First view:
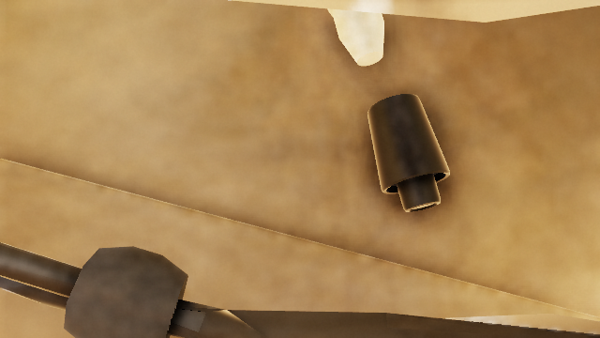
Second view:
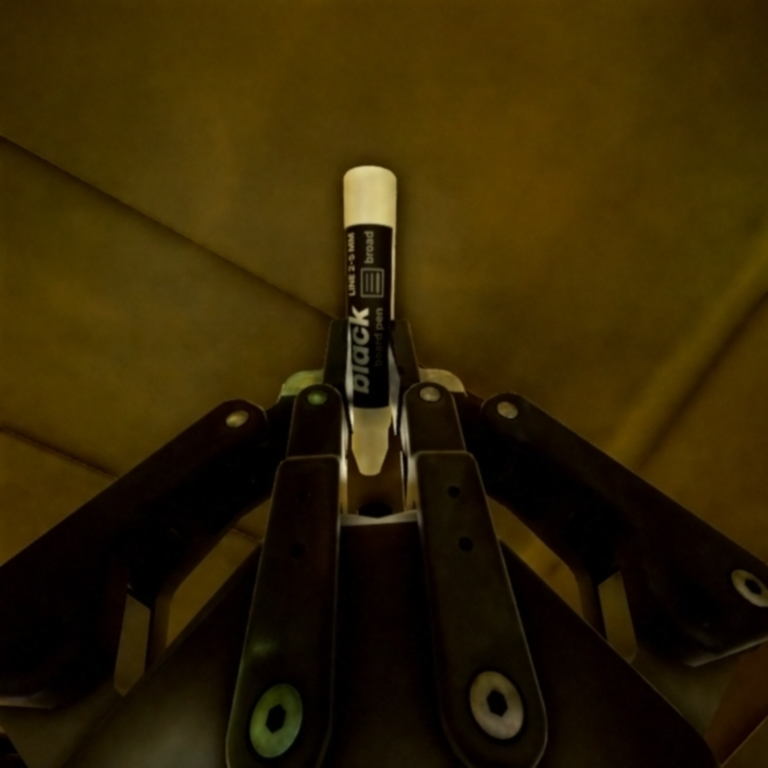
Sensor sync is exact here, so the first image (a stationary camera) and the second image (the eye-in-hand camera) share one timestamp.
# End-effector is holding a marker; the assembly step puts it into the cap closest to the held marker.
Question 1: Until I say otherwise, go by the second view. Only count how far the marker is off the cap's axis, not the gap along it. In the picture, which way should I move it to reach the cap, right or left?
right
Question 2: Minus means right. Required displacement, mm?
-2.4 mm
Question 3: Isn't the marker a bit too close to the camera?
No
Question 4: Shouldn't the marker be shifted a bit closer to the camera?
Yes
